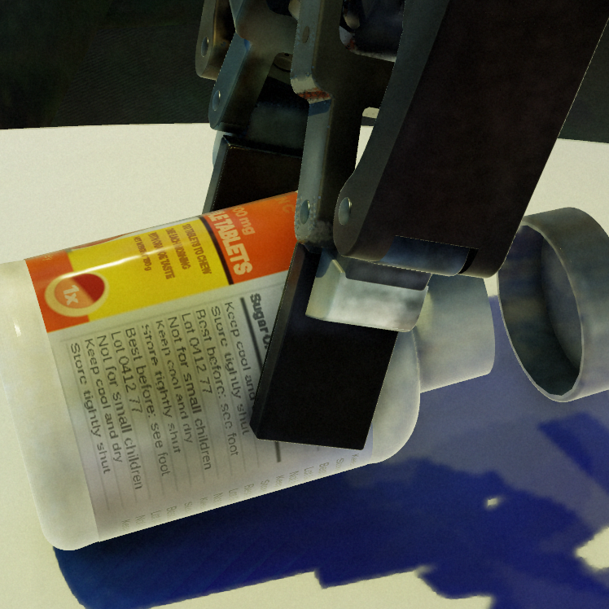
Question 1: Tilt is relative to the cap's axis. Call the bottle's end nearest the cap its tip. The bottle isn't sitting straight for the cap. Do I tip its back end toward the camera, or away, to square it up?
Toward
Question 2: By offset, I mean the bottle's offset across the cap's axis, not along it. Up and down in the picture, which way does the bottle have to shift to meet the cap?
Down
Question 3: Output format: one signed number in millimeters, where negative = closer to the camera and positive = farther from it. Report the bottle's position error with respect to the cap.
-6.2
